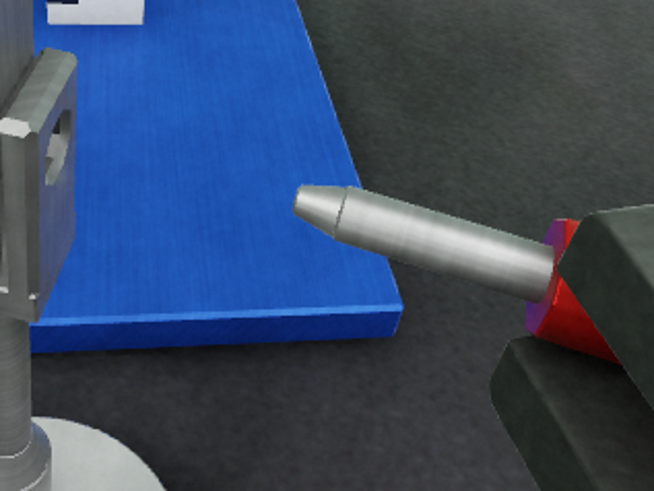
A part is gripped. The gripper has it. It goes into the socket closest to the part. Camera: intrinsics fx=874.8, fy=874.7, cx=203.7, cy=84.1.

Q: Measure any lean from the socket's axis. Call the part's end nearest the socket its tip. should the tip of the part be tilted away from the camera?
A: no
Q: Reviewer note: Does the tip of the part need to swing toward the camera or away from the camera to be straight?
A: The tip needs to swing 5° toward the camera.
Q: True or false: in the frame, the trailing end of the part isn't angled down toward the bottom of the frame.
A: False
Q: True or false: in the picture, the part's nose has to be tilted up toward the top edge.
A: False
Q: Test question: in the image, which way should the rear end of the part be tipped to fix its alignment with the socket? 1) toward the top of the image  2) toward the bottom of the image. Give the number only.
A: 1
